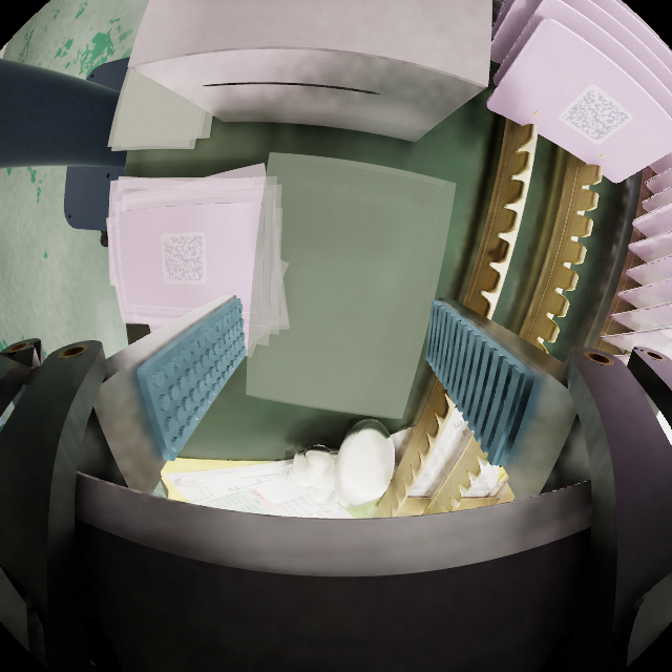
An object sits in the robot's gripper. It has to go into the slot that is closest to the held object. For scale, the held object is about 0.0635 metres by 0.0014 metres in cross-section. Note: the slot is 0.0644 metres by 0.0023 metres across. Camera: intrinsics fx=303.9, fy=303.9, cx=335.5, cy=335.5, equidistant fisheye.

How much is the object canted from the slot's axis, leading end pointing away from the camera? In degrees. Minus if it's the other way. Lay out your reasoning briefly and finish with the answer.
If it were straight, the object would be seen about 81° from end-on
It's seen about 76° from end-on
Its back end leans 81 - 76 = 5° toward the camera, so its leading end points away from the camera
Answer: 5

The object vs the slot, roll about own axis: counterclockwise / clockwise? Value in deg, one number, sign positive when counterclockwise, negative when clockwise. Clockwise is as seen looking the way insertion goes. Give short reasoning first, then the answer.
Across its leading end, its midline runs from x=269, y=152 to x=456, y=183
Matched to the slot, that would run from x=268, y=151 to x=455, y=183
So it's rolled about 2° counterclockwise
Answer: 2
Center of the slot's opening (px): x=285, y=83
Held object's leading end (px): x=364, y=162
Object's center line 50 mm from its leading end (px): x=340, y=307
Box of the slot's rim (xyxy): [198, 82, 382, 94]
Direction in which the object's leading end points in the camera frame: [0.15, -0.93, -0.33]
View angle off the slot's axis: 68°
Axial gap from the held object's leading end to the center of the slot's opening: 25.6 mm
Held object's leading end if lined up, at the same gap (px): x=273, y=152
